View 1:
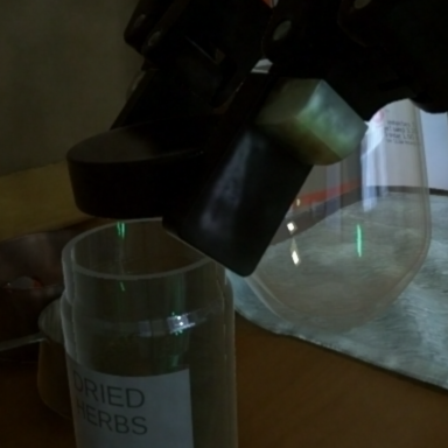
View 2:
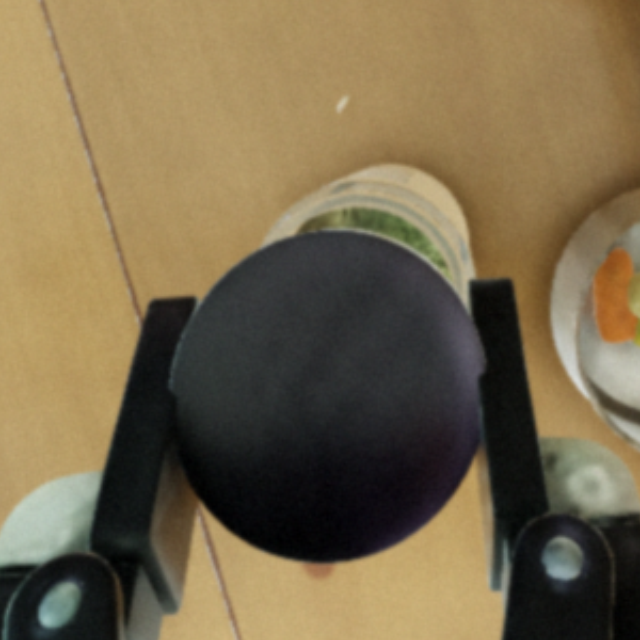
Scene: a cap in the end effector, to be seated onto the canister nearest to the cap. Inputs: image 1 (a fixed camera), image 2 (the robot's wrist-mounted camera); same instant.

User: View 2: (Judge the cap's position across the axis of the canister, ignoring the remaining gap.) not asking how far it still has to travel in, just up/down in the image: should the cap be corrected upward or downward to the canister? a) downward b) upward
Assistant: b
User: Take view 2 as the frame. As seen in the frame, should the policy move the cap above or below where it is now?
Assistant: Above
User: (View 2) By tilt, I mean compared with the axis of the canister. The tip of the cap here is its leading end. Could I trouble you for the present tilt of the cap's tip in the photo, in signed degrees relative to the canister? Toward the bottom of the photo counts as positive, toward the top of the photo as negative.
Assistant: +6°
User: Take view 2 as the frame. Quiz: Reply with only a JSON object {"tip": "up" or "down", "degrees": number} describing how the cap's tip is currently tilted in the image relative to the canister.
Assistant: {"tip": "down", "degrees": 6}
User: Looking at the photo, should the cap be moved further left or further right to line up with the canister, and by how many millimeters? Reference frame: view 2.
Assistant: Further right, 1.2 mm
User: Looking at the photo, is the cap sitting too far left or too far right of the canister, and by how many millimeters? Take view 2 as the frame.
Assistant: Too far left, 1.2 mm
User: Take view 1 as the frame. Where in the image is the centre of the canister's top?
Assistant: (144, 245)
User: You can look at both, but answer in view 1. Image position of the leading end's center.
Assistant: (169, 185)
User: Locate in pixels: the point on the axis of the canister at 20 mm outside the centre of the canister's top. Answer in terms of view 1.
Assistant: (137, 163)
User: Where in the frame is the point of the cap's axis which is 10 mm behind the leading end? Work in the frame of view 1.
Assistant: (162, 144)
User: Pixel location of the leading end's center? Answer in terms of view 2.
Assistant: (336, 376)
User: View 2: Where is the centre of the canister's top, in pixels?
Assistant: (355, 310)
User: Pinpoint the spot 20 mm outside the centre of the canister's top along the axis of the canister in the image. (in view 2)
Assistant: (340, 338)
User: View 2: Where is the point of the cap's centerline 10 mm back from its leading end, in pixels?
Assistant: (330, 389)
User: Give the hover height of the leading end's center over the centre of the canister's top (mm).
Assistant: 13.9 mm
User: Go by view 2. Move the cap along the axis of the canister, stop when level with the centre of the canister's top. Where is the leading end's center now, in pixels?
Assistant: (347, 352)
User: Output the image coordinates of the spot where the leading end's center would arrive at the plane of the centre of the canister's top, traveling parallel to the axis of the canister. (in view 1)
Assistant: (172, 240)
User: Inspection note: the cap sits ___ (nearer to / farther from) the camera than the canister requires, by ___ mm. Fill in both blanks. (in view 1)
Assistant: Farther from, 1.5 mm
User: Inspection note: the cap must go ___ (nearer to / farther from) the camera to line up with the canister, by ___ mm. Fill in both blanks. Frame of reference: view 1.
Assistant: Nearer to, 1.5 mm
